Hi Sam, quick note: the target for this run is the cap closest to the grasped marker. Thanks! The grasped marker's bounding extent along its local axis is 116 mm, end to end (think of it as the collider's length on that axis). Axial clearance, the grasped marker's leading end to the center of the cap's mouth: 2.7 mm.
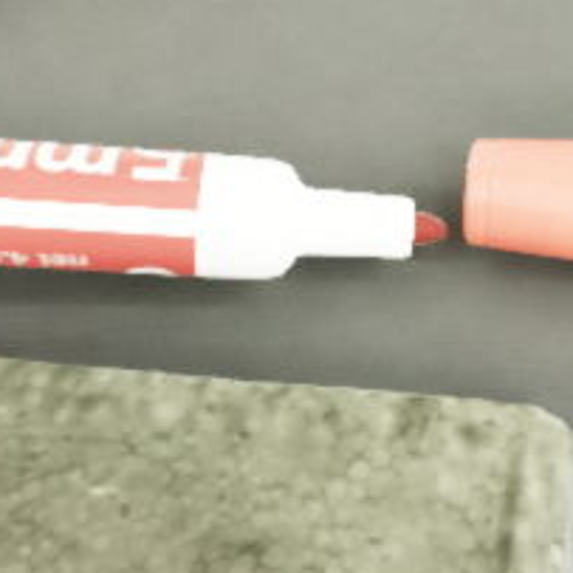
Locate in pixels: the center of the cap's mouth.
(470, 191)

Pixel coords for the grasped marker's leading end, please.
(446, 230)

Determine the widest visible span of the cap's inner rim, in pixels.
91 px

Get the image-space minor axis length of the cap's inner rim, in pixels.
10 px

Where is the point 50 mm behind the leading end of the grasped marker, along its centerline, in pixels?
(94, 208)

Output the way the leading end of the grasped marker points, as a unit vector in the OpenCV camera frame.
[0.99, 0.07, 0.12]

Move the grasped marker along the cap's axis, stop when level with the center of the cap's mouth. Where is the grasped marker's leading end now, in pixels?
(464, 231)

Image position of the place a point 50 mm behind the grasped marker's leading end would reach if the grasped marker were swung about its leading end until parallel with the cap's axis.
(113, 203)

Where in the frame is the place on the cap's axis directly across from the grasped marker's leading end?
(452, 190)

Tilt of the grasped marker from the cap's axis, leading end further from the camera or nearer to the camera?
Further

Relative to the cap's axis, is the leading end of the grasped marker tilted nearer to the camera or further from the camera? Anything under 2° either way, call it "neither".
Further

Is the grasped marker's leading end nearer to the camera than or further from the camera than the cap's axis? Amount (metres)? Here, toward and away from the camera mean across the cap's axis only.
Can't tell exactly from this view: probably between 0.008 m nearer and 0.008 m further. A closer look or another angle would help.

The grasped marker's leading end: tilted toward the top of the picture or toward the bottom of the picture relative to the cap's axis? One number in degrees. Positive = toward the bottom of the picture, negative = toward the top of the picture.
-1
